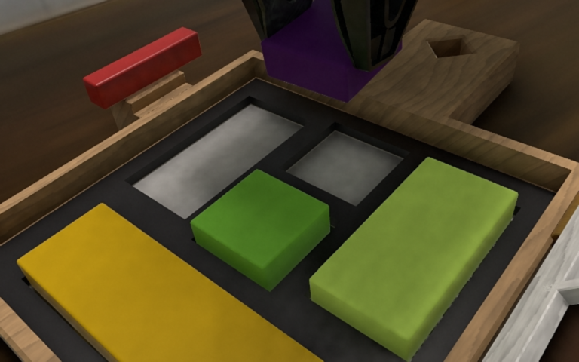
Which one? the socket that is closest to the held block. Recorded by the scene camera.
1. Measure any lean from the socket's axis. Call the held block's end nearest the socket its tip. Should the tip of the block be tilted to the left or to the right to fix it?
The tip should be tilted to the left.
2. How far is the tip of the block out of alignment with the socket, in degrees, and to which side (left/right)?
3.9 degrees, right
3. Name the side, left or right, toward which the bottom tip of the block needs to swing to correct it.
left
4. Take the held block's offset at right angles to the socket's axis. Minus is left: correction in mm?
2 mm
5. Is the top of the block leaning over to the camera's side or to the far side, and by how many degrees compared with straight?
To the camera's side, 4.2 degrees.
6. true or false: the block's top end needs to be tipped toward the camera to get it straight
false
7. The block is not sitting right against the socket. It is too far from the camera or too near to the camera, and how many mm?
Too far from the camera, by 2 mm.
